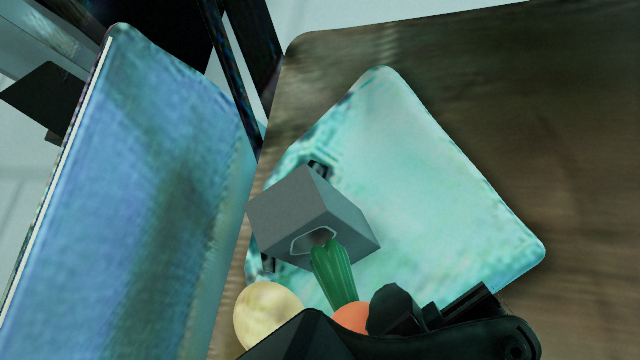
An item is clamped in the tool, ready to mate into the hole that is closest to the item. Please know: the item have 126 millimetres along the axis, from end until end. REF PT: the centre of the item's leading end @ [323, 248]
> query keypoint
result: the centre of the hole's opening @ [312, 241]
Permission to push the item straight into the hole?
No. Tilt the item's tail end 10° away from the camera, pivoting on its leading end. Move the item 3.4 mm left. Then guide it straight in.
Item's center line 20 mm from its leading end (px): [340, 285]
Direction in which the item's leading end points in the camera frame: [-0.33, -0.67, 0.67]
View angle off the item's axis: 57°
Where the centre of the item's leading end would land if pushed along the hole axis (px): [319, 238]
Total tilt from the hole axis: 10°
